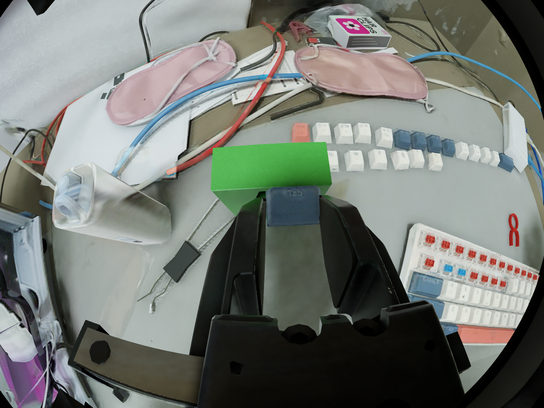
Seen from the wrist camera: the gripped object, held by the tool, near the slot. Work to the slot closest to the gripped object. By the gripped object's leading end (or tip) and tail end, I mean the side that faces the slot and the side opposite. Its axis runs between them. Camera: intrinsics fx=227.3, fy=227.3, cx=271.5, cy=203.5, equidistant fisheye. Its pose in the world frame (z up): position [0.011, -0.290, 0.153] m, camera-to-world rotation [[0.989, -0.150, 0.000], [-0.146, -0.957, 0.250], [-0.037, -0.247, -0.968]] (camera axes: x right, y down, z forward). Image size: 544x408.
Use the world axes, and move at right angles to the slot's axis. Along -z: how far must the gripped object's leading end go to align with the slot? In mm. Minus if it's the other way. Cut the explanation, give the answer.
13.8

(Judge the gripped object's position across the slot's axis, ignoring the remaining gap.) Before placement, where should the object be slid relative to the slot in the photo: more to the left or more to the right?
It should be slid more to the left.

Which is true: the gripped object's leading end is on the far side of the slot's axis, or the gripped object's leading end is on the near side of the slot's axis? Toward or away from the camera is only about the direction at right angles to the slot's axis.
Near side

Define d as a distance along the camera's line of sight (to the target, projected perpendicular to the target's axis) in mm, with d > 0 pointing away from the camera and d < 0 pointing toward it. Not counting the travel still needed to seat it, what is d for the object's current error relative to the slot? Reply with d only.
-13.5
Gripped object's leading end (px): x=293, y=187
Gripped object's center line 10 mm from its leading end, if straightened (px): x=295, y=207

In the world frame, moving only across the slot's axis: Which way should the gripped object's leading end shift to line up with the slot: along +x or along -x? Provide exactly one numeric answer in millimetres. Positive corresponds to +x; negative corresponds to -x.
-5.1

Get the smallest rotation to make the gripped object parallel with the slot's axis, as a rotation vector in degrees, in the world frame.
[-4, 0, 0]
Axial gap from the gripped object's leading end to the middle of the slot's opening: 1.1 mm

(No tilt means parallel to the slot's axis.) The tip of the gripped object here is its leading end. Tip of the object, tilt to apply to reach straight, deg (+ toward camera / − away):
-3.6°
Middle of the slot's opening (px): x=282, y=193

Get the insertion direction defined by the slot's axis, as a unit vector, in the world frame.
[0.10, 0.99, 0.00]
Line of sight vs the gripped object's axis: 75.3 deg
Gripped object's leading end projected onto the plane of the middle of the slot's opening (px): x=293, y=184
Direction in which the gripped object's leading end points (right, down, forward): [-0.04, -0.98, 0.19]
